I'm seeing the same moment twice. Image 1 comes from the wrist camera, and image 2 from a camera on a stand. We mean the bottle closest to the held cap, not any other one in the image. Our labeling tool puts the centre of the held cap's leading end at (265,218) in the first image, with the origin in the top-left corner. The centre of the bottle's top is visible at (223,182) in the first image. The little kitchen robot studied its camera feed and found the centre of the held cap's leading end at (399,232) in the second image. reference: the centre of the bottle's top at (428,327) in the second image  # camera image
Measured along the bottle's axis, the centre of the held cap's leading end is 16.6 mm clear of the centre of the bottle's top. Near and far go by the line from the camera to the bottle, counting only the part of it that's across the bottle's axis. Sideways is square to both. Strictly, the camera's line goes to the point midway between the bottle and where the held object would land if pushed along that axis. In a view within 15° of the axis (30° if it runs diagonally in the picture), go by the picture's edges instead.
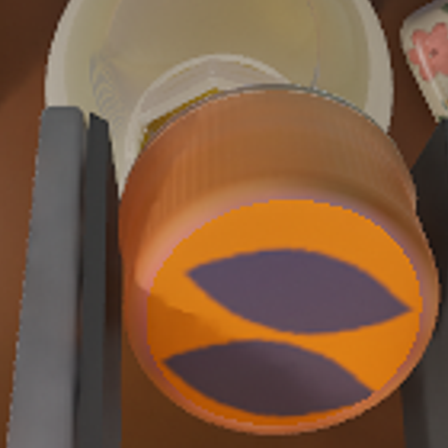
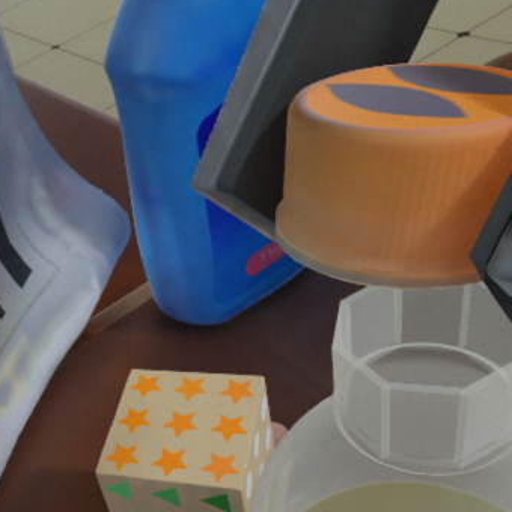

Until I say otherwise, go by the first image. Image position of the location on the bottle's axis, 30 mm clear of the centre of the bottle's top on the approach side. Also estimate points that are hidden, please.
(228,265)
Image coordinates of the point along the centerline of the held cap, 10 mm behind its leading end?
(273,265)
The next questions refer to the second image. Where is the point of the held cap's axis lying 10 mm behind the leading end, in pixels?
(407,166)
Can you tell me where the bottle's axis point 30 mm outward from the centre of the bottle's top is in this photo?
(438,155)
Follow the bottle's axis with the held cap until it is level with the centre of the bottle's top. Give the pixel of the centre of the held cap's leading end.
(398,318)
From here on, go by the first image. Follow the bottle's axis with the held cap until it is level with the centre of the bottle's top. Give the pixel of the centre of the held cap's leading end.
(257,178)
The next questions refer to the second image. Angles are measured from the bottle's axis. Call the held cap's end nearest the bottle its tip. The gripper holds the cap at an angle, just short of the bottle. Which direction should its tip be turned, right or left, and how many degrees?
Right, 4.1 degrees
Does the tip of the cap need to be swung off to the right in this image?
Yes.
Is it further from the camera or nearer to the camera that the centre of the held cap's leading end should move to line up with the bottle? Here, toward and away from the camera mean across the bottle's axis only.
Nearer
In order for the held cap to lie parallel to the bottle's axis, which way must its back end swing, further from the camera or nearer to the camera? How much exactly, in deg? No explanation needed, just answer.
10.9° nearer
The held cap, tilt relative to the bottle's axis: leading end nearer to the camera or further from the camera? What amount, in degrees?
10.9° nearer
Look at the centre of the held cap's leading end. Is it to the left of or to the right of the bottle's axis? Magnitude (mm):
4.3 mm left
